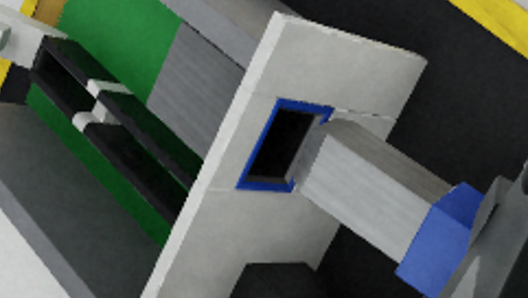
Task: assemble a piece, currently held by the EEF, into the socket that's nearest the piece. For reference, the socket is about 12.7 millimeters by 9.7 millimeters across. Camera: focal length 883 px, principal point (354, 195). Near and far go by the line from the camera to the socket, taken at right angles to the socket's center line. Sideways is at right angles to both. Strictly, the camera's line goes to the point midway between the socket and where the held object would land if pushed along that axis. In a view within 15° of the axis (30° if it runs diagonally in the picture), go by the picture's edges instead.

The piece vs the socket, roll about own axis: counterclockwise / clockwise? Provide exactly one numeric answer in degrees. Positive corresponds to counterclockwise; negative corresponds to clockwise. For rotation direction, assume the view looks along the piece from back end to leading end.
12
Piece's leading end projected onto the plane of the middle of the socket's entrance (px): (297, 134)
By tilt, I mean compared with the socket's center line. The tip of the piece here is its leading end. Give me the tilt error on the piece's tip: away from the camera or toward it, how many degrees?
Toward the camera, 17°
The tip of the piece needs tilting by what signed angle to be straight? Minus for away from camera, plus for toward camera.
-17°
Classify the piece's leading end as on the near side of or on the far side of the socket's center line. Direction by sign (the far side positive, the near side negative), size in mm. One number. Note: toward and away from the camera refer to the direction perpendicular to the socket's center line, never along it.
0.2
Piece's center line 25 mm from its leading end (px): (439, 234)
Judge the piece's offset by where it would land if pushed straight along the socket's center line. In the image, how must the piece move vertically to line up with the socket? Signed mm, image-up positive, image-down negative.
-3.1 mm
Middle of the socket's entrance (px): (285, 148)
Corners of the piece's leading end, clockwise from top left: (312, 125), (337, 113), (314, 167), (288, 181)
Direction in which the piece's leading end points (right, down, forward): [-0.79, -0.55, 0.26]
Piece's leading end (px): (313, 147)
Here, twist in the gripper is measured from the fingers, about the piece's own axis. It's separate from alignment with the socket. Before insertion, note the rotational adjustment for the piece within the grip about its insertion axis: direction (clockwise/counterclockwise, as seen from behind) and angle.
Clockwise, 13°
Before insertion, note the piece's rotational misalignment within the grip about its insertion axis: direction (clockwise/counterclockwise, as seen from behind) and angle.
Counterclockwise, 13°
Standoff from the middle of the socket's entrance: 4.0 mm
